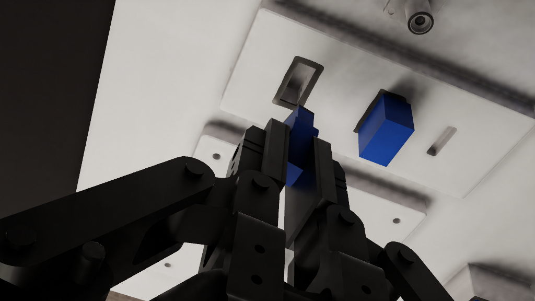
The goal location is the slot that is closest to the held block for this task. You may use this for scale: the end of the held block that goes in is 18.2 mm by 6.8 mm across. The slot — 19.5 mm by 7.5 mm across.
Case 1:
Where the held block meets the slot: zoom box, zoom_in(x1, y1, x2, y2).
zoom_in(230, 20, 390, 180)
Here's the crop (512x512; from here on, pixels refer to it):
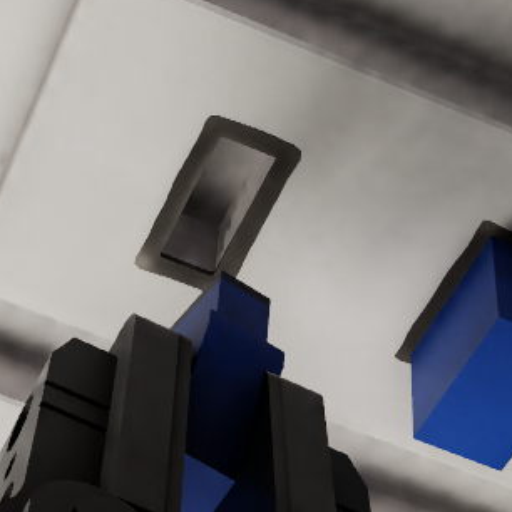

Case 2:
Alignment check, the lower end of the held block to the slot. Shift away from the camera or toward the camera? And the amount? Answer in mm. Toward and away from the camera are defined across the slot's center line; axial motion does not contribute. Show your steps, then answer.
Leading end at (201, 334), slot at (216, 208)
Gap along the axis ≈ 18.4 mm
Pushed straight in, it lands at (211, 241)
Its miss has a component of 33.3 px away from the camera
Scale that way ≈ 6.73 px/mm
Offset = 33.3 / 6.73 = 4.9 mm
=> 4.9 mm toward

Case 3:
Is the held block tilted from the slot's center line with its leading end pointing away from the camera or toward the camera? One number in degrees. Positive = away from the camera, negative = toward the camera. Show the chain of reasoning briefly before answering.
If it were straight, the held block would be seen about 39° from end-on
It's seen about 39° from end-on
Its tail end leans 39 - 39 = 0°
=> 0

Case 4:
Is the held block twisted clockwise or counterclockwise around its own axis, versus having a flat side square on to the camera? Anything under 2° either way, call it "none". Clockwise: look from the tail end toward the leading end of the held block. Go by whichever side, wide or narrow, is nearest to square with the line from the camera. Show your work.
Across its leading end, its midline runs from (176, 320) to (225, 348)
Square to the camera, that would run from (172, 330) to (230, 338)
So it's rolled about 28° clockwise
=> Clockwise

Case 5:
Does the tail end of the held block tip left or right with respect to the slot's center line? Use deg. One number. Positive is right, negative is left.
-1

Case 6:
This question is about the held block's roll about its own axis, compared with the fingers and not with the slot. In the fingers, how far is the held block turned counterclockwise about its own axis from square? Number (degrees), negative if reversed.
-8

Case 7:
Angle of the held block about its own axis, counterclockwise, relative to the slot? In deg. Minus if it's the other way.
-11
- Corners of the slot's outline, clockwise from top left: (220, 134), (278, 158), (213, 277), (158, 256)
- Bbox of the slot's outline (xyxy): [158, 134, 278, 277]
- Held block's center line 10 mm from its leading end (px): (193, 390)
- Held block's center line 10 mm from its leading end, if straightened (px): (194, 390)
